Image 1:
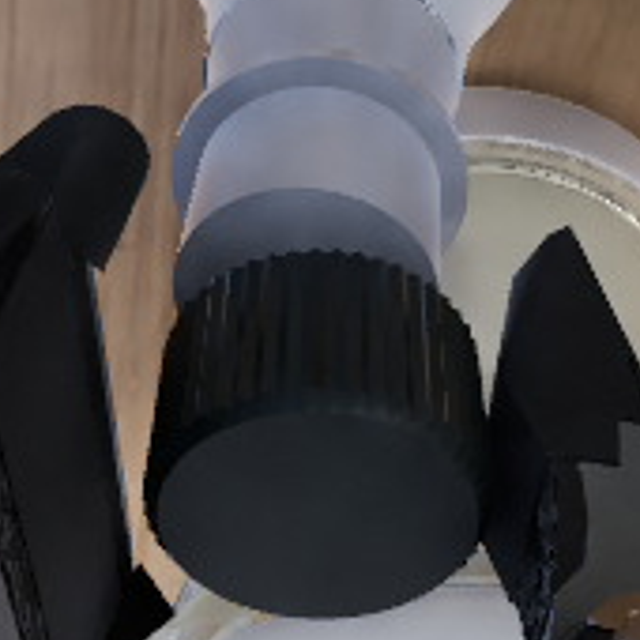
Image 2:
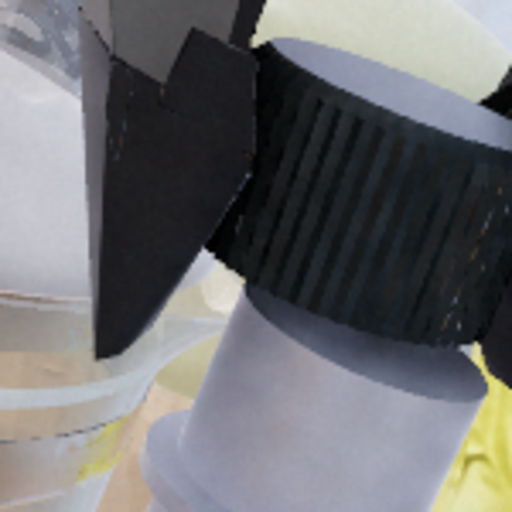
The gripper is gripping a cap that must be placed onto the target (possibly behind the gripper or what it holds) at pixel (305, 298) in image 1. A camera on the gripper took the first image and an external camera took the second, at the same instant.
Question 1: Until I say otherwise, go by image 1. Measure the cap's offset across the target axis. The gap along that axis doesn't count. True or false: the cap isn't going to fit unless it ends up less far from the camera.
True
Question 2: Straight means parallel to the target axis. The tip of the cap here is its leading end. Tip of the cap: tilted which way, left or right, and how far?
3° to the left
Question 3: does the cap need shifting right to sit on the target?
no
